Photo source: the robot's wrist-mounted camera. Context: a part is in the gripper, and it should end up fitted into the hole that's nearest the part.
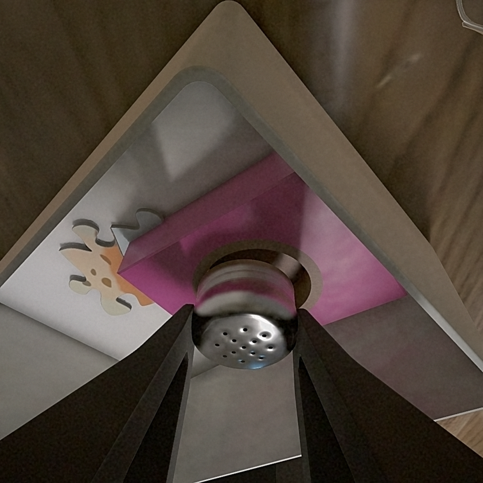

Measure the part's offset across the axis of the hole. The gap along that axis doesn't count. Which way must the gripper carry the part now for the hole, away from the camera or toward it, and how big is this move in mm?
Toward the camera, 2 mm.

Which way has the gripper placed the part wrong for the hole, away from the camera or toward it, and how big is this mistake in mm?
Away from the camera, 2 mm.

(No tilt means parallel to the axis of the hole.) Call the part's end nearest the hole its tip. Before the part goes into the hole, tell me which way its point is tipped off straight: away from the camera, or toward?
Away

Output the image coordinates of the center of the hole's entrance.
[257, 288]

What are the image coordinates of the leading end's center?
[245, 294]

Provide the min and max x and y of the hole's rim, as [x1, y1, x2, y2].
[203, 248, 311, 320]

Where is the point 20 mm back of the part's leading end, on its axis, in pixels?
[244, 344]

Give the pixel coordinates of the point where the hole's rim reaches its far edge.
[255, 321]

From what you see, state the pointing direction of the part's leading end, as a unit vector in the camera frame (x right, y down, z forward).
[0.03, -0.62, 0.78]

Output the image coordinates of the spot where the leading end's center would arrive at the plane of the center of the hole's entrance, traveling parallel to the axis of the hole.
[245, 291]

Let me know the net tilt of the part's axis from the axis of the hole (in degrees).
2°
